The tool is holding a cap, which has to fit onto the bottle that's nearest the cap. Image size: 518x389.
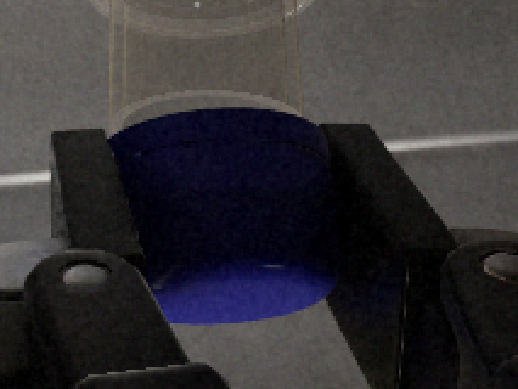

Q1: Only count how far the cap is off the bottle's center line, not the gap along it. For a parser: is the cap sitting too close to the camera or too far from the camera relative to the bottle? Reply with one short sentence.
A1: It is too far from the camera.

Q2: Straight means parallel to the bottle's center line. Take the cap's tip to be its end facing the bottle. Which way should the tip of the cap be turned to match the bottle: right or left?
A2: Right

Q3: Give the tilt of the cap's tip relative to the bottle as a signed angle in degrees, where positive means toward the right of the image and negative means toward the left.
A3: -4°

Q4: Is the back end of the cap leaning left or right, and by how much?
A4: Right, 4°
